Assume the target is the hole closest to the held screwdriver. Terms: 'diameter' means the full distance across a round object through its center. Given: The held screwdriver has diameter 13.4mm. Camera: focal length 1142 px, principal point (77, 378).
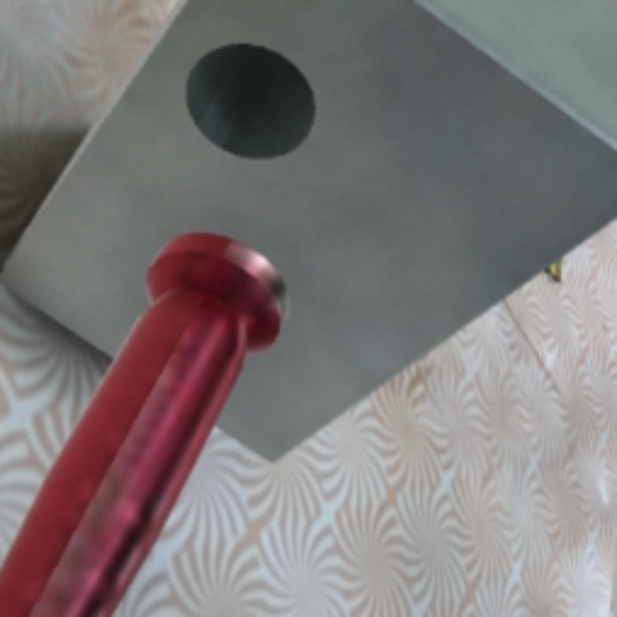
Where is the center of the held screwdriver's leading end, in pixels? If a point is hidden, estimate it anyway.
(225, 279)

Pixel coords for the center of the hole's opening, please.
(249, 103)

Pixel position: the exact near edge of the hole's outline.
(273, 50)

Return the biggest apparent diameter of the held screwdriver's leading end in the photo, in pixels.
143 px

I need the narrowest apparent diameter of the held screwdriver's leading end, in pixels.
92 px

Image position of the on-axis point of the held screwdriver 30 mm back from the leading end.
(88, 532)

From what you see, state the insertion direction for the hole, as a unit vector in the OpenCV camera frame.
[0.37, -0.71, 0.60]

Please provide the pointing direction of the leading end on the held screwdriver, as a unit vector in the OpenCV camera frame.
[0.44, -0.73, 0.53]

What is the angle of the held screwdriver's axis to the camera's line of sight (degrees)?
50 degrees

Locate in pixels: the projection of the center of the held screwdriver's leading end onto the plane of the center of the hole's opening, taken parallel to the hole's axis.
(295, 125)

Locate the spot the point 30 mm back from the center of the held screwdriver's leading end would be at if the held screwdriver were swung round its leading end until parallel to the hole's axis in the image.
(113, 527)

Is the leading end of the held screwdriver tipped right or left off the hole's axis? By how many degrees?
right, 3 degrees

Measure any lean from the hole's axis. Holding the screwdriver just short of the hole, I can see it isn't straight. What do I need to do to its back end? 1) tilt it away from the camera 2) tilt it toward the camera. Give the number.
2

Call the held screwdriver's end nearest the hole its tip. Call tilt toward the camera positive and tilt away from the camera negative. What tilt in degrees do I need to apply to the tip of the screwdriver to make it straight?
-5°
